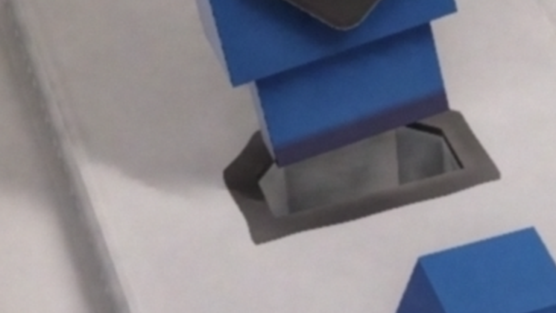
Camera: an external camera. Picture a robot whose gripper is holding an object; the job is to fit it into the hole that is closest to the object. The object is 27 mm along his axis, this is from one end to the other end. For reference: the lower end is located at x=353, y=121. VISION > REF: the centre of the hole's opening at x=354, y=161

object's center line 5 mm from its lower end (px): x=341, y=74
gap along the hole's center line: 5 mm
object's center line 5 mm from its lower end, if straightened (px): x=349, y=78

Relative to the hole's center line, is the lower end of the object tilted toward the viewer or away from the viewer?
toward

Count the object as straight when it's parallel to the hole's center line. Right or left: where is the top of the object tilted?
left

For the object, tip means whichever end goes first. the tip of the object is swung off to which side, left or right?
right
